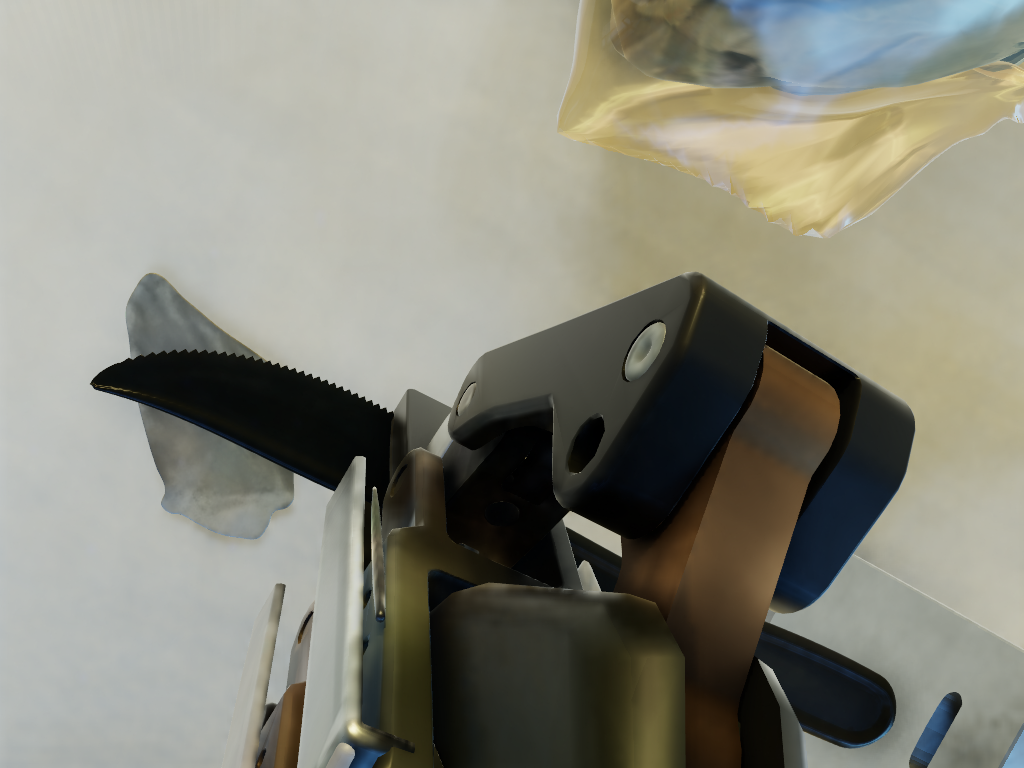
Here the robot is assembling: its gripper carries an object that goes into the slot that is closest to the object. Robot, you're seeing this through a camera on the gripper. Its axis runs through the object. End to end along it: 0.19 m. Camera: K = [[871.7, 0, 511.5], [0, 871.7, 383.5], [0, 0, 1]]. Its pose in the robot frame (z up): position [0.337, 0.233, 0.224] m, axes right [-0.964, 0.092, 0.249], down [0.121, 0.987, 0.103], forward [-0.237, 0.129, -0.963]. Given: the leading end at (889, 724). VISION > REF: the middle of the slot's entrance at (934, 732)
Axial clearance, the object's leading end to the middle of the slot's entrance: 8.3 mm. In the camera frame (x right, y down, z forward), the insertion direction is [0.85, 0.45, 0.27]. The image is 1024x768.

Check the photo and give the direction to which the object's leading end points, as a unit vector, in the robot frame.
[-0.82, 0.57, 0.01]

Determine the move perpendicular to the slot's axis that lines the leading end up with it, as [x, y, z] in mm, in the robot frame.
[-1.9, -2.8, 4.5]

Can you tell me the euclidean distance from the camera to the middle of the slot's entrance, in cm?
24.1 cm

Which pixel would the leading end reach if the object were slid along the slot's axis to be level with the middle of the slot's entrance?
(914, 736)

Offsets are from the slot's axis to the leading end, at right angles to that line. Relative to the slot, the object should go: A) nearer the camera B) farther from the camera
A

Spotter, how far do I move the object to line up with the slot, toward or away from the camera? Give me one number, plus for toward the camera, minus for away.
+4.9 mm

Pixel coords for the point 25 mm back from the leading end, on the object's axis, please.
(808, 684)

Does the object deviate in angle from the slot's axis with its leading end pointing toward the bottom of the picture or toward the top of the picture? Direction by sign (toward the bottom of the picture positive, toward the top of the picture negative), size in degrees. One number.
0.6

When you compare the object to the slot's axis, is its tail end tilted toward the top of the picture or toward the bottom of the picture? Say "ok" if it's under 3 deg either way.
ok

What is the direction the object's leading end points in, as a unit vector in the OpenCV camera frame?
[0.85, 0.46, 0.25]

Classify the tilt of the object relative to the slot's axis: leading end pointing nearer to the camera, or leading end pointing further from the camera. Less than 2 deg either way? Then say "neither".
neither

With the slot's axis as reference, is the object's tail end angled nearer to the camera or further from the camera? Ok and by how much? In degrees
further, 0.7 deg

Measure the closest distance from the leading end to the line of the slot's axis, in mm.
5.6 mm

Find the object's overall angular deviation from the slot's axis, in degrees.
0.9 deg
